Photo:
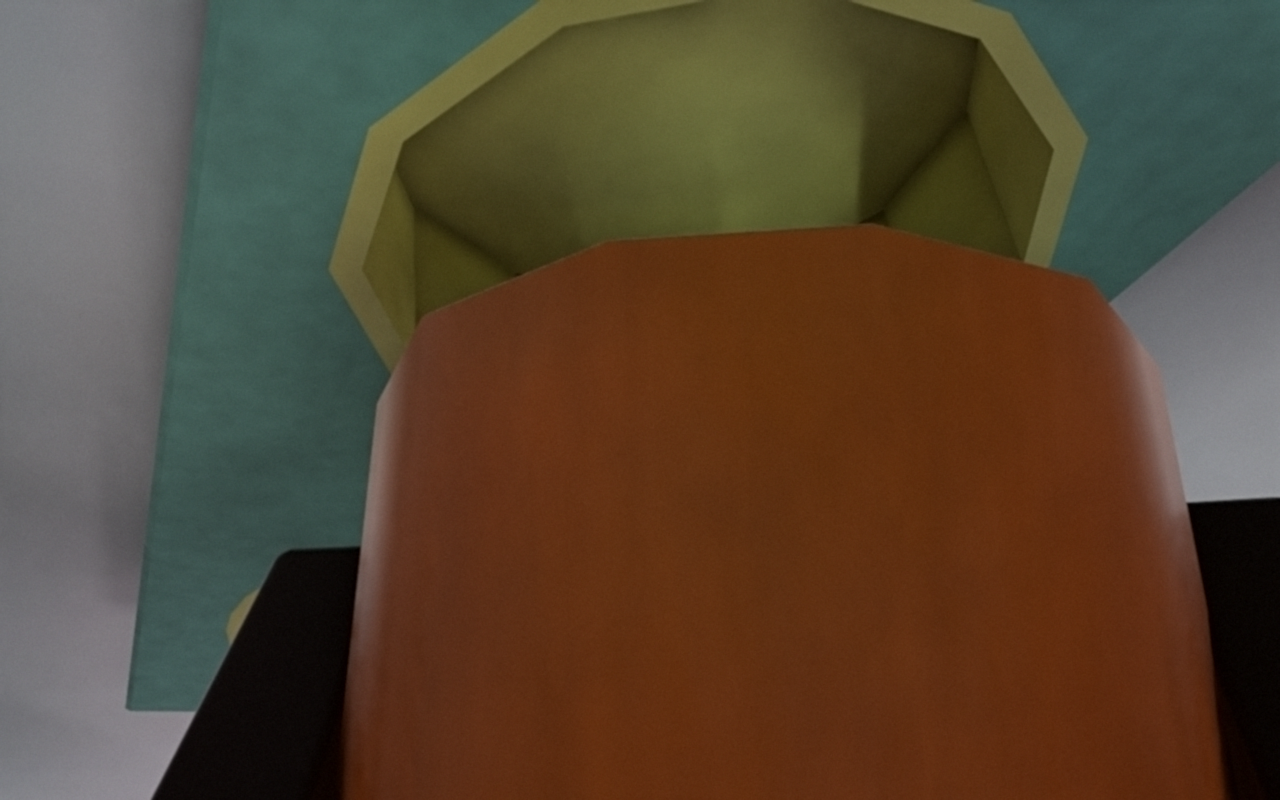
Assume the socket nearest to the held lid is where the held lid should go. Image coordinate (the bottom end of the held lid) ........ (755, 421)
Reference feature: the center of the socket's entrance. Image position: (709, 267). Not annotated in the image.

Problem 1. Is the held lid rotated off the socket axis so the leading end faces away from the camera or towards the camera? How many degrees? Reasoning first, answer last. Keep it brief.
If it were straight, the held lid would be seen about 61° from end-on
It's seen about 67° from end-on
Its tail end leans 67 - 61 = 6° away from the camera, so its leading end points towards the camera
=> 6 deg towards

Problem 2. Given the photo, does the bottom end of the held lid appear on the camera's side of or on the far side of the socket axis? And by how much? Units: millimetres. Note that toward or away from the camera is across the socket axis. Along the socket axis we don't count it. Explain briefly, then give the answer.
Leading end at (755, 421), socket at (709, 267)
Gap along the axis ≈ 15.7 mm
Pushed straight in, it lands at (716, 216)
Its miss has a component of 48.3 px towards the camera
Scale that way ≈ 9.23 px/mm
Offset = 48.3 / 9.23 = 5.2 mm
=> 5.2 mm to the camera's side
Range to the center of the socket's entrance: 8.0 cm
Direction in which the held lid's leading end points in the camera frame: [0.01, -0.91, 0.40]
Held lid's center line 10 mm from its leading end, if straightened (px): (786, 580)
